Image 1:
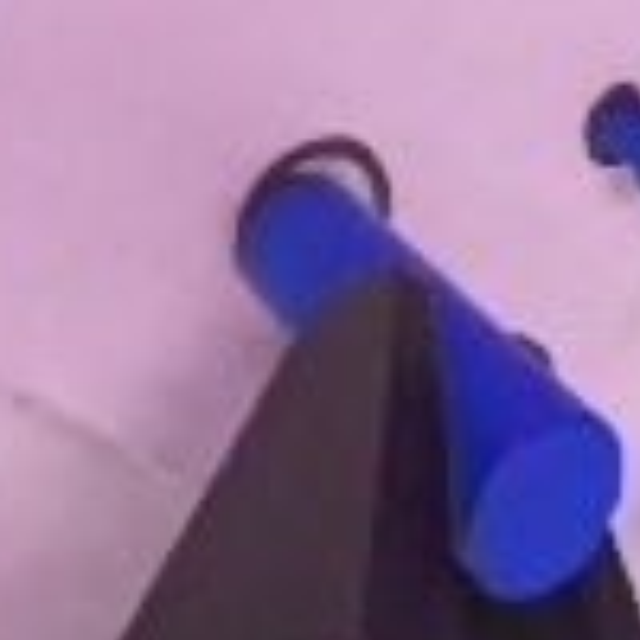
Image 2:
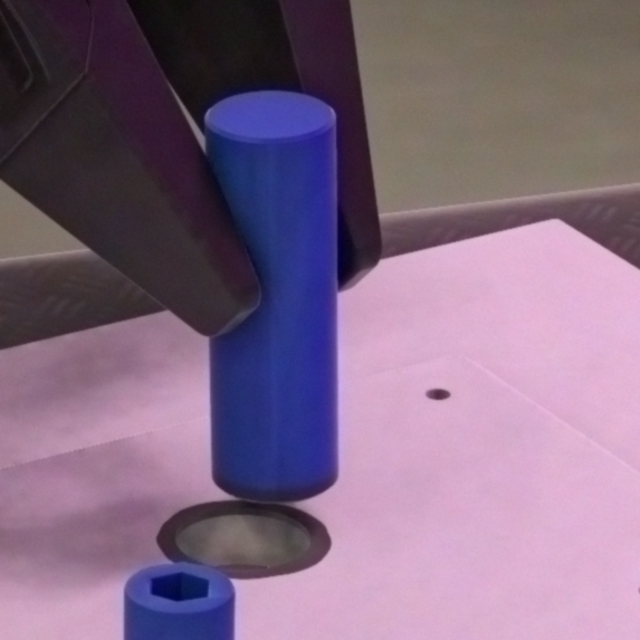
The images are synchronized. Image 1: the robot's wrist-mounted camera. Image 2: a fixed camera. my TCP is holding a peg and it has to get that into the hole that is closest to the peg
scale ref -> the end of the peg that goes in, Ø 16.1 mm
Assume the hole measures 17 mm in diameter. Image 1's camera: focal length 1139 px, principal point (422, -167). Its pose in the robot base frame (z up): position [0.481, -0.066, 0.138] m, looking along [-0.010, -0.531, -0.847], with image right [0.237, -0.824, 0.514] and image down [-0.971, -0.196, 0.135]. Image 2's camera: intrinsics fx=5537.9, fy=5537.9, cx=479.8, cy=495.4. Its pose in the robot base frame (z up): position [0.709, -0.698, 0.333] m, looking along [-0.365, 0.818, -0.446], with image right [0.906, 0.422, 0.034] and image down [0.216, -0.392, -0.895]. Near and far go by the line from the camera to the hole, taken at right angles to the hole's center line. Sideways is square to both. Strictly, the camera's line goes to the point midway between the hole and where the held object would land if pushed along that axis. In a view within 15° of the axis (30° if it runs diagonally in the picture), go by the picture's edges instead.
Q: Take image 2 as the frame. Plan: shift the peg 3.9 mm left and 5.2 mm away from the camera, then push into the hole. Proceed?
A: No. That move goes the wrong way. Shift the peg 3.9 mm left and 5.2 mm towards the camera. Then slide it straight in.

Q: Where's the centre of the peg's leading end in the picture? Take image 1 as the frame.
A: (294, 233)

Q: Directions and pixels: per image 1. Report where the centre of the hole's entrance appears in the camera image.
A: (316, 222)

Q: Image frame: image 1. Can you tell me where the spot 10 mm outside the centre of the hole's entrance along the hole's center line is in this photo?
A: (353, 257)

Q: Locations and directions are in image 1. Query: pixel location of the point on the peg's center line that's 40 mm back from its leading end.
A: (485, 437)

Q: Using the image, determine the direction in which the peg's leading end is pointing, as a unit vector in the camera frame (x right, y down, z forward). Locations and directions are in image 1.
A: [-0.52, -0.16, 0.84]

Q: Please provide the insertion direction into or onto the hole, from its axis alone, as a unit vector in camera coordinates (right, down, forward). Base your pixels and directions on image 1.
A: [-0.51, -0.13, 0.85]

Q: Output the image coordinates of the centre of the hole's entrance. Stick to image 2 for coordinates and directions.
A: (243, 538)

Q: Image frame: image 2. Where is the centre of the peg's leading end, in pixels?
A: (275, 477)

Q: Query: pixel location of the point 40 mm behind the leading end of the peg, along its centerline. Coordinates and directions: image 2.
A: (271, 186)

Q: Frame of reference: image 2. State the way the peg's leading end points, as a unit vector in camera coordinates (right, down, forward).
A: [-0.01, 0.89, 0.45]

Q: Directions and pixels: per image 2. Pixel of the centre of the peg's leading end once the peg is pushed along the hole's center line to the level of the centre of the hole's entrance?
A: (274, 520)

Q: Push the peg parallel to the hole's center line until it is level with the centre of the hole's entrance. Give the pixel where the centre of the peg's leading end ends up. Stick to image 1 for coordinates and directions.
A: (273, 212)
